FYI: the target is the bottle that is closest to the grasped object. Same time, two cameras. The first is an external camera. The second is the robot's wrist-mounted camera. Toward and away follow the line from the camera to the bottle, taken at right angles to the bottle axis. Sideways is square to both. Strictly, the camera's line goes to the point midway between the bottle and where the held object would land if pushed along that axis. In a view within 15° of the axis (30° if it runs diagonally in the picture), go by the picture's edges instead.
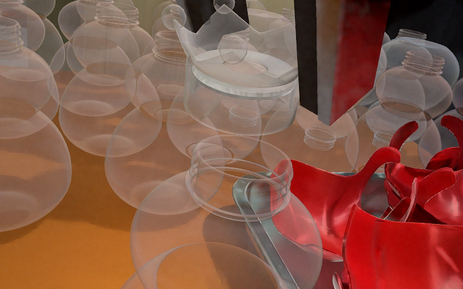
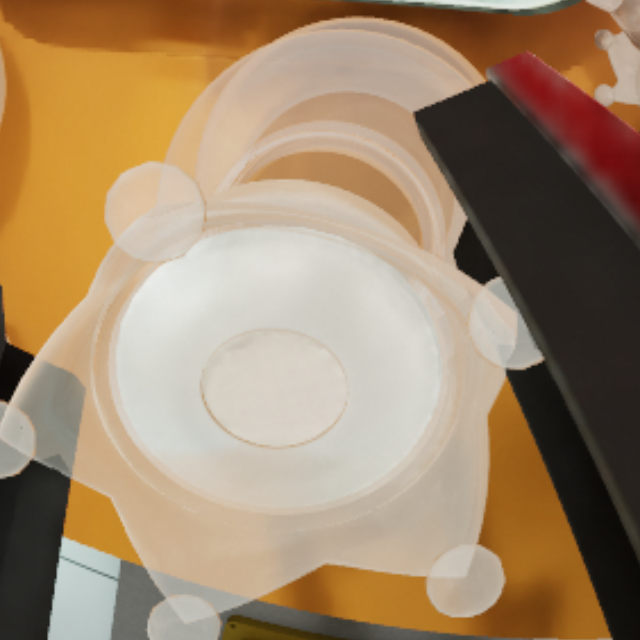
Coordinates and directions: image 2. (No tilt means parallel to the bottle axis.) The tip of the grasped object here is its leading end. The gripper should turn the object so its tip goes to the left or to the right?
So the tip goes to the right.
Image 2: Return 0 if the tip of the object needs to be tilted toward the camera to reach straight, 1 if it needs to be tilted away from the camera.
1
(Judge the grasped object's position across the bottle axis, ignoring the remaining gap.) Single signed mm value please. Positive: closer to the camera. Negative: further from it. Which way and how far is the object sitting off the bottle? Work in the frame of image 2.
-4.6
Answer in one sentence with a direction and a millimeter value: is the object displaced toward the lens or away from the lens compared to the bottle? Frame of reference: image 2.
It is displaced 4.6 mm away from the lens.
